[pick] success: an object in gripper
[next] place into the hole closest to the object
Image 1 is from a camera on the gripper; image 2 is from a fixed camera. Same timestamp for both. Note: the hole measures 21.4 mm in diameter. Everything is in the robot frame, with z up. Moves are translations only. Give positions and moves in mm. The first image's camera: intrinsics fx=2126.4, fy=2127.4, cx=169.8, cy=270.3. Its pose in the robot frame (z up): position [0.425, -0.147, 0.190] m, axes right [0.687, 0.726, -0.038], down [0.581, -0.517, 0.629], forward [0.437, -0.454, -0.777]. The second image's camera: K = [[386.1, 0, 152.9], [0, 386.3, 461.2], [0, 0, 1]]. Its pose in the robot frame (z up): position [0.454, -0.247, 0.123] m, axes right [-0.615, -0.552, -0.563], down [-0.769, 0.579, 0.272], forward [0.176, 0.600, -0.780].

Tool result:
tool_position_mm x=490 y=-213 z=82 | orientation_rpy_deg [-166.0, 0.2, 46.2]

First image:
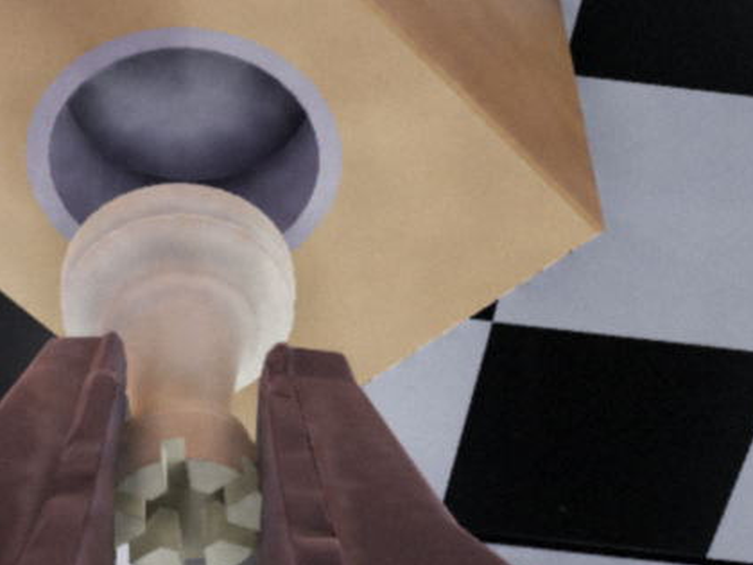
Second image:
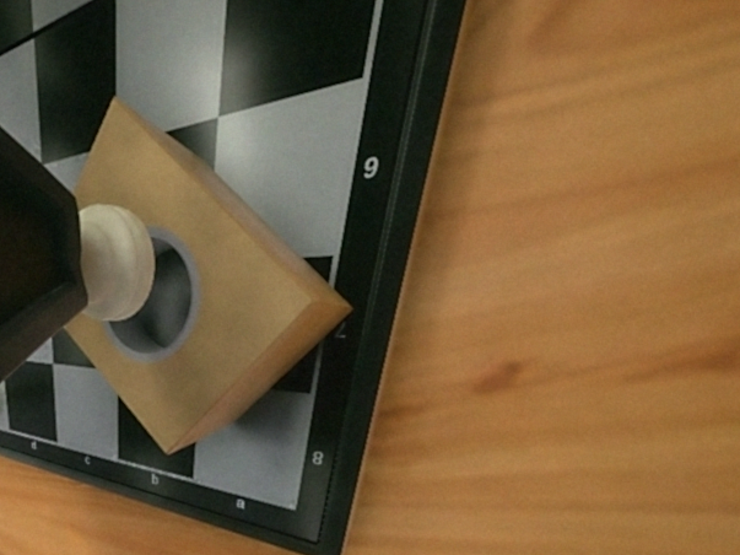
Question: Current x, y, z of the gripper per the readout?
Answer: x=490 y=-213 z=82
